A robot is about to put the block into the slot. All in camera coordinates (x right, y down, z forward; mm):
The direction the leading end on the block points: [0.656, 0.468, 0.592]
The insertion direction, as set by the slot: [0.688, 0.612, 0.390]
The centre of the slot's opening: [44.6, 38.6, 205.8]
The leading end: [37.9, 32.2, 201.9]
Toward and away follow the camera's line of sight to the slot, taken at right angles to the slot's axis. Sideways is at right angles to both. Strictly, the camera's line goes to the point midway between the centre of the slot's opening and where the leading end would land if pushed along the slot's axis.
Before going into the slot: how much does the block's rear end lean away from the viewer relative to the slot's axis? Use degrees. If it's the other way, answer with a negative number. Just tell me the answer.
-14

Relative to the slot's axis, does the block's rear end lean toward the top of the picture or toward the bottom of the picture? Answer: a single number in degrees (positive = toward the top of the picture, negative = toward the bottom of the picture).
-5

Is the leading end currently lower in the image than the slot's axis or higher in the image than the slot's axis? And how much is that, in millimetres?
higher, 0.3 mm
